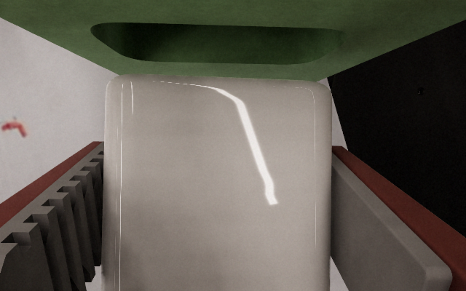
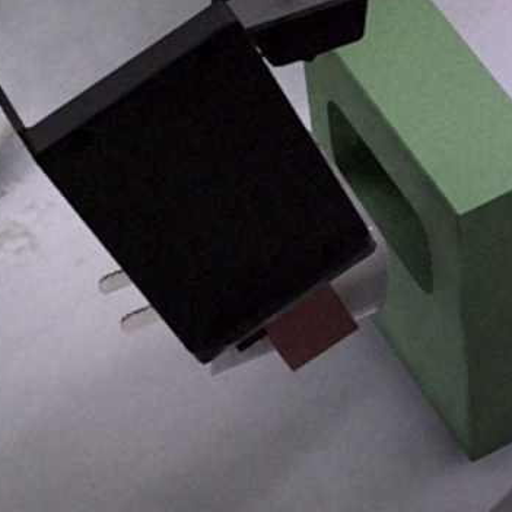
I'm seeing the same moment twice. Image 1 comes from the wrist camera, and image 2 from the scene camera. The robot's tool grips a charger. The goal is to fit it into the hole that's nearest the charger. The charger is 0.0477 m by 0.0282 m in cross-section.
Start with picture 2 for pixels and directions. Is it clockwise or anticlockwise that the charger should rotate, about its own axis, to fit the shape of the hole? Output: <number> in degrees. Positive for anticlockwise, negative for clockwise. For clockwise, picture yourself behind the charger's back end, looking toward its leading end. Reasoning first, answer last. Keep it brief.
Across its leading end, its midline runs from (302, 148) to (392, 282)
Matched to the hole, that would run from (302, 151) to (392, 280)
So it's rolled about 2° clockwise
=> 2
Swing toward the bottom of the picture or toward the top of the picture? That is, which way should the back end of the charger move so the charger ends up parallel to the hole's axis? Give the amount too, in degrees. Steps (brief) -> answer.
Leading end at (346, 214)
50 mm back along its center line: (163, 287)
If it were straight, that would be at (165, 300)
The difference has a component of 13.3 px toward the top of the picture
At about 4.13 px/mm, that's 13.3 / 4.13 = 3.2 mm
Its back end leans asin(3.2 / 50) = 4° that way, so its leading end points toward the bottom of the picture
=> Down, 4°
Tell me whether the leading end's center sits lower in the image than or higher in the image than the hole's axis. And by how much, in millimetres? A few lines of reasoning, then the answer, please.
Leading end at (346, 214), hole at (379, 197)
Gap along the axis ≈ 9.1 mm
Pushed straight in, it lands at (379, 198)
Its miss has a component of 1.5 px toward the bottom of the picture
Scale that way ≈ 4.06 px/mm
Offset = 1.5 / 4.06 = 0.4 mm
=> Lower, 0.4 mm
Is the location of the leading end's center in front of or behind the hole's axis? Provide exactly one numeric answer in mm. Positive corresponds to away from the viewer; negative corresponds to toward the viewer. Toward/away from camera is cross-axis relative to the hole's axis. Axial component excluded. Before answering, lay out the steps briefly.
Picture 2: leading end at (346, 214), hole at (379, 197)
Picture 1: leading end at (220, 89), hole at (221, 48)
Let g be the gap along the axis, d the offset away from picture 2's camera, and s the offset downward in picture 2
s ≈ 0.4 mm
In picture 2 it looks 9.0 mm out along the axis: 0.97 g + 0.26 d = 9.0
In picture 1 it looks -0.1 mm across the axis (right is positive): -0.58 d + 0.81 s = -0.1
Solving: g = 9.1 mm, d = 0.7 mm
=> 0.7
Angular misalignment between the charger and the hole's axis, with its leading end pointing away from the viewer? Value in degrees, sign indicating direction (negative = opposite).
4
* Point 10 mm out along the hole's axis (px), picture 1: (221, 92)
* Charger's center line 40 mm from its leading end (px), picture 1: (217, 259)
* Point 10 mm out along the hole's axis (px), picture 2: (343, 214)
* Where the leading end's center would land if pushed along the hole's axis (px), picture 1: (221, 49)
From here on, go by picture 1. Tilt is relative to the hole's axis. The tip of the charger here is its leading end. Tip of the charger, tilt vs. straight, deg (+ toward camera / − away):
-6°
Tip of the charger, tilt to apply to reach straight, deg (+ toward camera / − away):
6°
